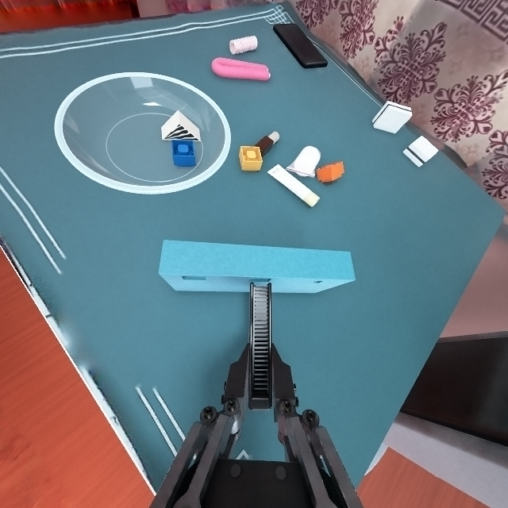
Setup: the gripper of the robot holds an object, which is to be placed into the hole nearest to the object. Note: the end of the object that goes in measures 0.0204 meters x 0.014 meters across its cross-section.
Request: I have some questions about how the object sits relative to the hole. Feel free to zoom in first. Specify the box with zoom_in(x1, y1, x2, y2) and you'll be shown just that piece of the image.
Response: zoom_in(200, 270, 310, 380)
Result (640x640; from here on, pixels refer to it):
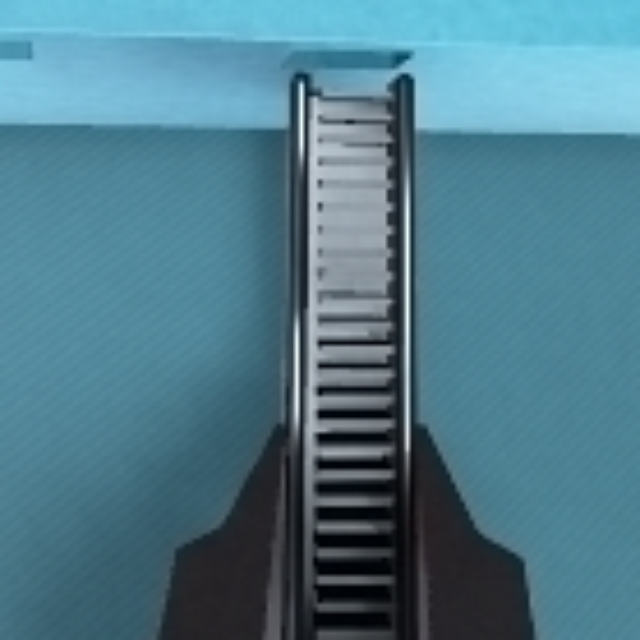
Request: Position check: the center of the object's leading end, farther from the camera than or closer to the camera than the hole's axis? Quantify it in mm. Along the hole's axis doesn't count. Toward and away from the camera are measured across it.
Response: Can't tell exactly from this view: somewhere between 9.0 mm closer and 7.0 mm farther. I'd look again from closer, or from another side.
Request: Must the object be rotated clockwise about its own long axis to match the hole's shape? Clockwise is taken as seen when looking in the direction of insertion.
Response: Yes
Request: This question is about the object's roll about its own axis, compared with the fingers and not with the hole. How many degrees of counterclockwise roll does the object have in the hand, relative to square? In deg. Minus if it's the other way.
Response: -6
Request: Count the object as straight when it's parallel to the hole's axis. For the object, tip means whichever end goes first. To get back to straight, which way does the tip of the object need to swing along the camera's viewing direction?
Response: Away from the camera
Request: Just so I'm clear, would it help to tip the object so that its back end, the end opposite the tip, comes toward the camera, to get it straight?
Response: Yes
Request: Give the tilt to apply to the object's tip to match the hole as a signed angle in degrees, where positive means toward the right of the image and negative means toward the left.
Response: -2°
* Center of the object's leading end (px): [350, 75]
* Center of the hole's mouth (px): [346, 60]
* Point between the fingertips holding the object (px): [351, 424]
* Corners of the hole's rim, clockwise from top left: [294, 48], [417, 52], [394, 70], [279, 67]
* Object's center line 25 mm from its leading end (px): [349, 228]
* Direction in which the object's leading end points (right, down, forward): [0.01, -0.97, 0.25]
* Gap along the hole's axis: 3.5 mm
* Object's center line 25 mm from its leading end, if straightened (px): [354, 227]
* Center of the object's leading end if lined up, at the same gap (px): [347, 80]
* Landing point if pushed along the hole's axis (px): [349, 55]
